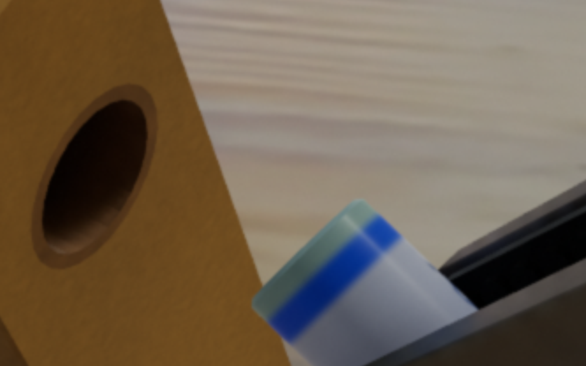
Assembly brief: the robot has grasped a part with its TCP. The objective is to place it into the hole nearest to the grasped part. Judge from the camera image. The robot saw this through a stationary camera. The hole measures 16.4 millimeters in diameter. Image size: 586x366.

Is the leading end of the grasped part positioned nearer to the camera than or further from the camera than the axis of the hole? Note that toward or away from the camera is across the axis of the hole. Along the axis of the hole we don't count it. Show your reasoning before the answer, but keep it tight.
Leading end at (303, 250), hole at (95, 178)
Gap along the axis ≈ 23.9 mm
Pushed straight in, it lands at (96, 149)
Its miss has a component of 12.1 px nearer to the camera
Scale that way ≈ 4.84 px/mm
Offset = 12.1 / 4.84 = 2.5 mm
=> nearer
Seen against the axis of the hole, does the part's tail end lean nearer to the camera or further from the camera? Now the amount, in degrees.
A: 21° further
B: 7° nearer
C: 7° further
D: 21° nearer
A
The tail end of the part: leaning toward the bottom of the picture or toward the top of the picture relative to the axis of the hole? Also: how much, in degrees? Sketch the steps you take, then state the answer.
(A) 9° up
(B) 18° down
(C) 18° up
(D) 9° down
Leading end at (303, 250)
10 mm back along its center line: (382, 327)
If it were straight, that would be at (398, 296)
The difference has a component of 34.7 px toward the bottom of the picture
At about 11.26 px/mm, that's 34.7 / 11.26 = 3.1 mm
Its tail end leans asin(3.1 / 10) = 18° that way, so its leading end points toward the top of the picture
=> B
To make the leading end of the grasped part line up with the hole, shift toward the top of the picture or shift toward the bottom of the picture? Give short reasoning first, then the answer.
Leading end at (303, 250), hole at (95, 178)
Gap along the axis ≈ 23.9 mm
Pushed straight in, it lands at (96, 149)
Its miss has a component of 26.0 px toward the top of the picture
Scale that way ≈ 10.3 px/mm
Offset = 26.0 / 10.3 = 2.5 mm
=> down
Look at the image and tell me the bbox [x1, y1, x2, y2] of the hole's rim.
[41, 99, 147, 254]
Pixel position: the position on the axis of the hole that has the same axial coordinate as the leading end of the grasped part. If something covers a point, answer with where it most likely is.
(299, 279)
